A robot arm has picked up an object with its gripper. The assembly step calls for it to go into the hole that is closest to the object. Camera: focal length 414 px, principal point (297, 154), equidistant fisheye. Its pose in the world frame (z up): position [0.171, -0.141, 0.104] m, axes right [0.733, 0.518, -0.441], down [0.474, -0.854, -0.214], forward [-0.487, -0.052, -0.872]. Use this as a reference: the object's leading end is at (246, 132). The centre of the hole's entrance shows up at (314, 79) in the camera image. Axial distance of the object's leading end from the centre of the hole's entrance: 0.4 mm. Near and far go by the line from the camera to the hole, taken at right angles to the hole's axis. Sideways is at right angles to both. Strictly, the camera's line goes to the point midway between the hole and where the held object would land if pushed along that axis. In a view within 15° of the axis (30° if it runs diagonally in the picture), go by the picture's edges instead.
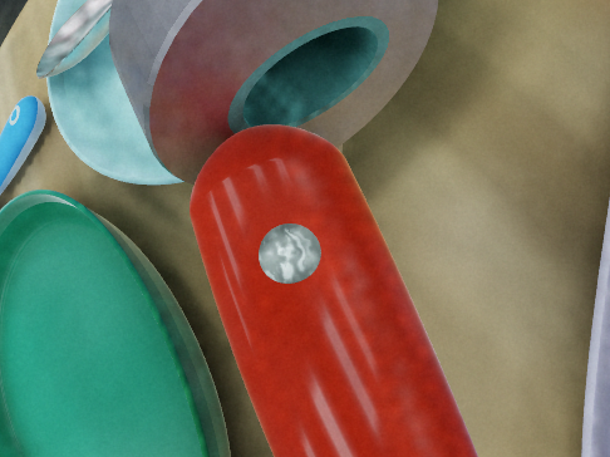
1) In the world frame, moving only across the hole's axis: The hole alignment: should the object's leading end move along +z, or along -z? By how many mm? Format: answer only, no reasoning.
2 mm -z
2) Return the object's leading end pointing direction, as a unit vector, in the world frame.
[-0.87, 0.48, -0.09]
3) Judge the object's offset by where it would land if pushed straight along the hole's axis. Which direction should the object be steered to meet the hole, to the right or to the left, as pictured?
It should be steered to the right.
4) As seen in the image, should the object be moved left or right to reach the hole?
Right
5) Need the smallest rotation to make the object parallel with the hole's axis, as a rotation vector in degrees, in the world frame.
[2, 5, 10]
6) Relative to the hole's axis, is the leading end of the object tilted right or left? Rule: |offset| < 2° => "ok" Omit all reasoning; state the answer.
right
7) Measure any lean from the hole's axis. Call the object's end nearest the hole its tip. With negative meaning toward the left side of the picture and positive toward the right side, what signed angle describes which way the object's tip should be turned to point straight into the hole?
-11°
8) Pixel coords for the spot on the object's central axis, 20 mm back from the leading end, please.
(310, 296)
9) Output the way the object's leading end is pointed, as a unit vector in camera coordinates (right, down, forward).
[-0.35, -0.81, 0.47]
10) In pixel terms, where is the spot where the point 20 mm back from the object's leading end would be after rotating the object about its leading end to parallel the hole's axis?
(346, 277)
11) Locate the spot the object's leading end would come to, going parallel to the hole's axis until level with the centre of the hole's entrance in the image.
(245, 129)
